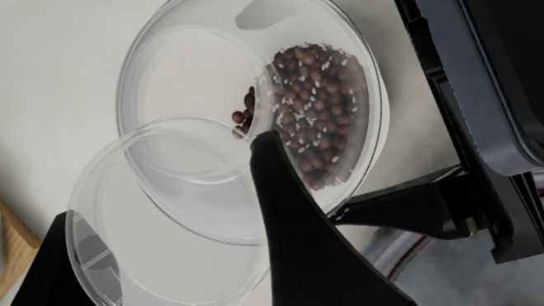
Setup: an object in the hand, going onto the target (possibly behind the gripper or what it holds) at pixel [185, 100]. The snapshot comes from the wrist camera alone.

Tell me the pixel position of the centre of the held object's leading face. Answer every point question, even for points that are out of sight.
[188, 212]
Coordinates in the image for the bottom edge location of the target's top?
[193, 178]
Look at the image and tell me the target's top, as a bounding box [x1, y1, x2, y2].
[116, 25, 259, 177]
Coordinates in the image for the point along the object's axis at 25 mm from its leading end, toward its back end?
[159, 234]
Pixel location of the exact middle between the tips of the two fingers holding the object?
[178, 201]
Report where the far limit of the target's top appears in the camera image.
[115, 110]
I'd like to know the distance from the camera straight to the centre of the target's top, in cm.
19.5 cm
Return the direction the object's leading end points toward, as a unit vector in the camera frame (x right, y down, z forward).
[0.22, 0.01, 0.98]
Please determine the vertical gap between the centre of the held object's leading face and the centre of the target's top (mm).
16 mm
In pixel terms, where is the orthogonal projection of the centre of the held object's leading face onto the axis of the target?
[163, 98]
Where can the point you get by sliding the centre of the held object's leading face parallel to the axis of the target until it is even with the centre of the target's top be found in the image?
[208, 205]
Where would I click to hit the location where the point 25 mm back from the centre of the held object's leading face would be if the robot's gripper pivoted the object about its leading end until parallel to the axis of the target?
[148, 225]
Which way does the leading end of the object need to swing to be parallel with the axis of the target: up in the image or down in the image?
down
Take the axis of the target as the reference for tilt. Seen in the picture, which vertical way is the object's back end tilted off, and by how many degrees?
Down, 4°
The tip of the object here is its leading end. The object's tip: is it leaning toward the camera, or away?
away
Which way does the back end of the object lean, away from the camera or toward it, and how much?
Toward the camera, 5 degrees.
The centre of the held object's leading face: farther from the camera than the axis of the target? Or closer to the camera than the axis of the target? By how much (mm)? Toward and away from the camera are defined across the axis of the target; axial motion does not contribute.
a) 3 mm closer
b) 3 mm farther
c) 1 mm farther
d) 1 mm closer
a
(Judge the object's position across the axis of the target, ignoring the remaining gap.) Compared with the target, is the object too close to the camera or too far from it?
Too close
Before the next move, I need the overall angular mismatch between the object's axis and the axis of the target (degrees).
7°
